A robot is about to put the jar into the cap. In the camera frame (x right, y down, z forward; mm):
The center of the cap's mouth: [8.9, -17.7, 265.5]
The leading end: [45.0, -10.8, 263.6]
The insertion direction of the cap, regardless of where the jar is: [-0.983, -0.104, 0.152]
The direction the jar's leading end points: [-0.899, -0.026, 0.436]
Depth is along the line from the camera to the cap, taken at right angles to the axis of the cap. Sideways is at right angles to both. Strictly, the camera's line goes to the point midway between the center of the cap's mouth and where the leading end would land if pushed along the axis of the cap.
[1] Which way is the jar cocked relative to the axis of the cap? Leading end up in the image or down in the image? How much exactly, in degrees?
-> 5° down
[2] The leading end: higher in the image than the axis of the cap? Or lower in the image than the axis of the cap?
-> lower
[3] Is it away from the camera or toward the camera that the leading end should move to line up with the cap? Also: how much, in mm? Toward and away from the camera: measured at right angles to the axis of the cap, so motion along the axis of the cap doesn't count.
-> 3.5 mm toward
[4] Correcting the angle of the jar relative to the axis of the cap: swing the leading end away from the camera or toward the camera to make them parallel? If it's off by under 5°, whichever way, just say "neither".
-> toward
